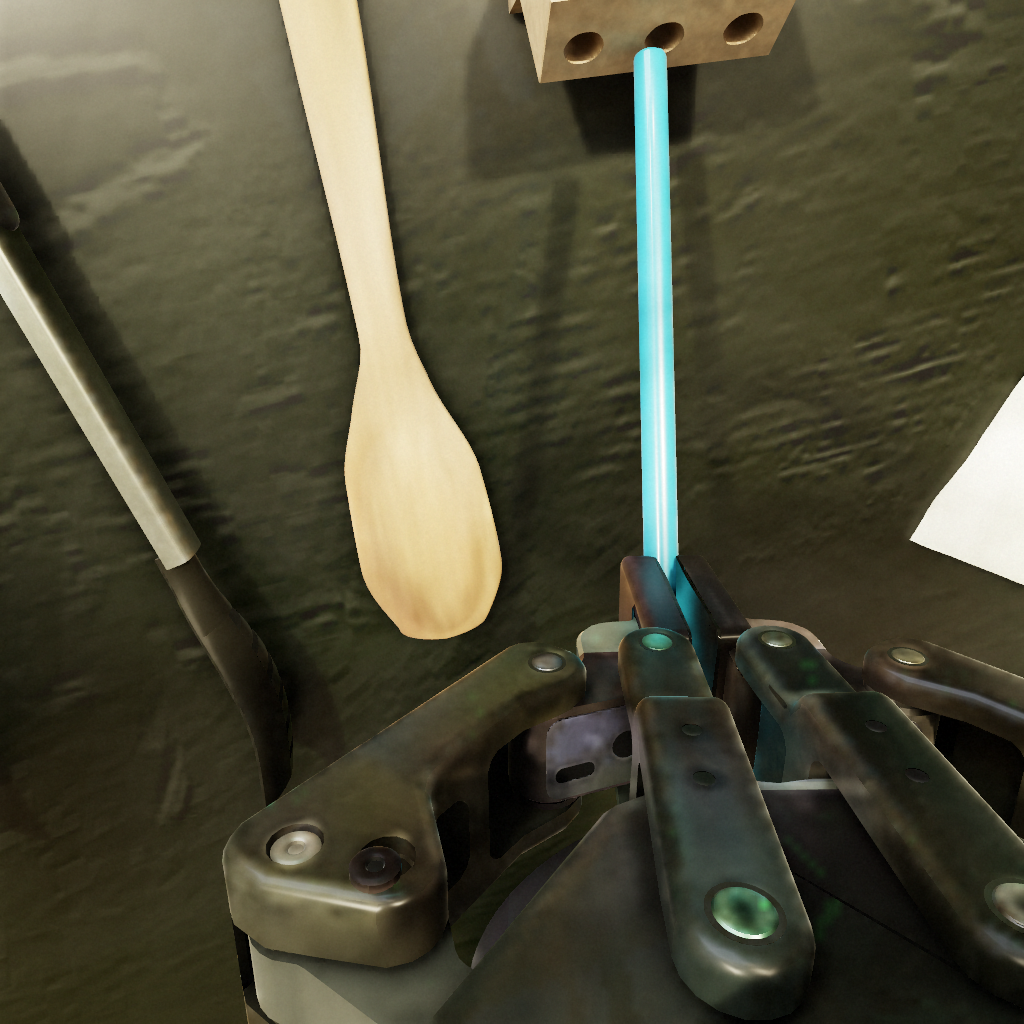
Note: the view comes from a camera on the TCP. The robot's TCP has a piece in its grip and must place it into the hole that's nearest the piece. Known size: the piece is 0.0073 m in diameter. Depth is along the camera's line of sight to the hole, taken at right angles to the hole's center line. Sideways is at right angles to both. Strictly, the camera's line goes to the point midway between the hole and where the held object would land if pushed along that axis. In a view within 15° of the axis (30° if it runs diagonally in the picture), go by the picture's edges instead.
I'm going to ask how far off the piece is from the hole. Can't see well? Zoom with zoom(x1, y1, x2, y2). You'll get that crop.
zoom(520, 0, 740, 220)
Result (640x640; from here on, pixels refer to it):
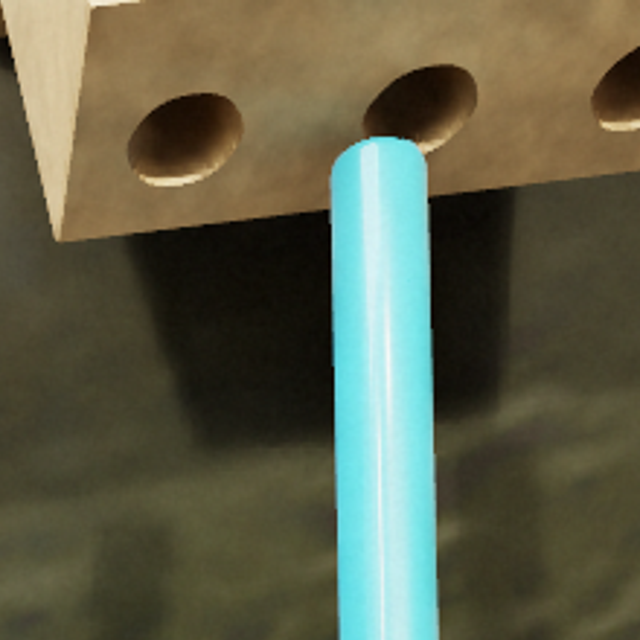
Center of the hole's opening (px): (419, 112)
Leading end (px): (378, 160)
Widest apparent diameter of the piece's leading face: 97 px
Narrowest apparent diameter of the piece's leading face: 60 px
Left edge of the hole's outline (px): (362, 137)
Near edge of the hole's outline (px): (409, 71)
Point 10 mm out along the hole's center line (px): (449, 225)
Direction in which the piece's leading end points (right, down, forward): [-0.01, -1.00, 0.07]
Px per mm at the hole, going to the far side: 9.0
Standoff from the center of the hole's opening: 3 mm
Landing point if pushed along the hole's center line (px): (369, 127)
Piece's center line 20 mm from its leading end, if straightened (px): (438, 389)

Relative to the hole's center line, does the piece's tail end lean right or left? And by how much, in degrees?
12° left

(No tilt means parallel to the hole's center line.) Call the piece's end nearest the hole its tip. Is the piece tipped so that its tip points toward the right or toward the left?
Its tip points toward the right.

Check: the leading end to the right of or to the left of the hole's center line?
Left

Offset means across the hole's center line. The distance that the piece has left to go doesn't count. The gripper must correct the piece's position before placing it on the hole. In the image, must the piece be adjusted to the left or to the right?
To the right

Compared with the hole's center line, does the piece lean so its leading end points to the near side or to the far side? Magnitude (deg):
3° to the near side
